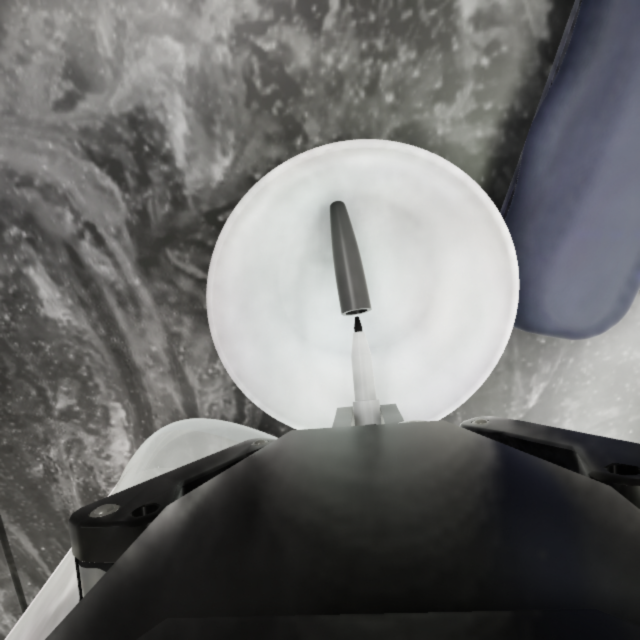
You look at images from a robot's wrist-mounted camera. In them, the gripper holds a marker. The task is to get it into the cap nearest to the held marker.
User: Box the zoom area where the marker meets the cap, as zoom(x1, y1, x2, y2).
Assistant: zoom(320, 270, 420, 370)
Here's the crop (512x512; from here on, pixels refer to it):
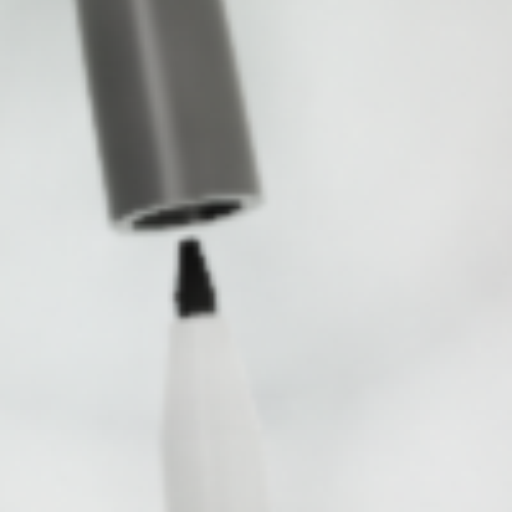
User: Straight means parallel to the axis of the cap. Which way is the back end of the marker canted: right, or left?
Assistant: It's canted left.
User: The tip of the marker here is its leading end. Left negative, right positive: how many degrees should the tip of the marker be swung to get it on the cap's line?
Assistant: -4°
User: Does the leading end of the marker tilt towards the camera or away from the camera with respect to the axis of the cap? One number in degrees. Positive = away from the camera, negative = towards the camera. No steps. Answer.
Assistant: 1
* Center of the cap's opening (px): (187, 215)
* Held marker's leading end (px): (188, 235)
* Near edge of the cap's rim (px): (185, 204)
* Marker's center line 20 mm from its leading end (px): (215, 479)
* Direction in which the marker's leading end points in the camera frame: [-0.09, -0.98, 0.18]
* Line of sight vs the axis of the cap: 80 degrees
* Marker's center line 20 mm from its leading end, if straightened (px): (232, 477)
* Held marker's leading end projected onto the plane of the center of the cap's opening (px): (185, 215)
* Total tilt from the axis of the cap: 4 degrees
